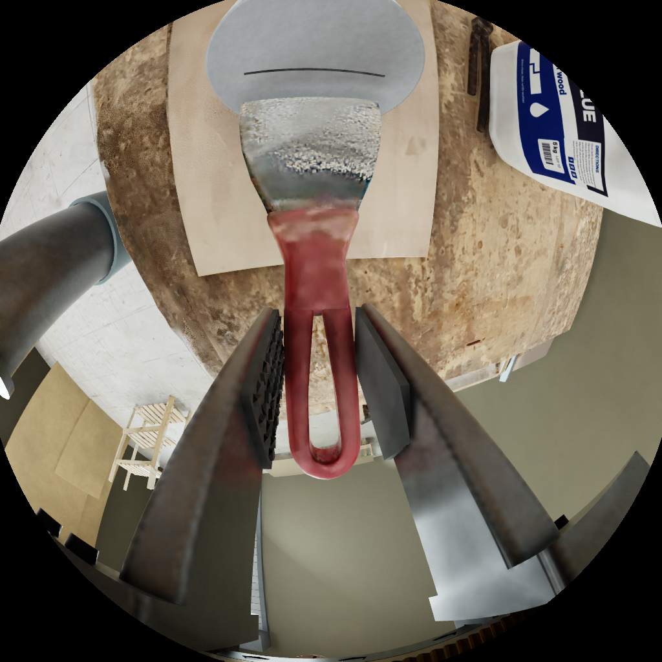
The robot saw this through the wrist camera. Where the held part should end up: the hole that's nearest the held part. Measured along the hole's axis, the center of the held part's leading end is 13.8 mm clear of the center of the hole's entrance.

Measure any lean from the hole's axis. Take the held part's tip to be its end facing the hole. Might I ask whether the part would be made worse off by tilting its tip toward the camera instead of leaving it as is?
No
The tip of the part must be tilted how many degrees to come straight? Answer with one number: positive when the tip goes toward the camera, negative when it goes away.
+4°
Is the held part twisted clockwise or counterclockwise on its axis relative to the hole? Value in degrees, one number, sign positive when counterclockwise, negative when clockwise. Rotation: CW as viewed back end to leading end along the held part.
1
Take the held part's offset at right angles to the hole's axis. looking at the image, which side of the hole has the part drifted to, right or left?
left
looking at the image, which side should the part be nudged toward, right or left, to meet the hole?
right
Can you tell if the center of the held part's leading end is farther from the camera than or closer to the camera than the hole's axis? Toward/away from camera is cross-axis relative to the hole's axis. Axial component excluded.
farther
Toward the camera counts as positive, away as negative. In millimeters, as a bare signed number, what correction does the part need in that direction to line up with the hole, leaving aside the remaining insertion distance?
13.8
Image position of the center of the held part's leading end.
(310, 97)
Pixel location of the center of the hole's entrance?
(315, 69)
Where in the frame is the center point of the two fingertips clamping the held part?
(318, 337)
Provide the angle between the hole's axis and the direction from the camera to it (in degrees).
32 degrees
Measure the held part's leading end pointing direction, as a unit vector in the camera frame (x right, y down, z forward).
[-0.05, -1.00, 0.00]
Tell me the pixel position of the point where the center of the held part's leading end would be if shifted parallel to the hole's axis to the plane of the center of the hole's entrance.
(310, 85)
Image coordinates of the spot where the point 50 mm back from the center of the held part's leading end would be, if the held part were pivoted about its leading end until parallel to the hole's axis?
(311, 155)
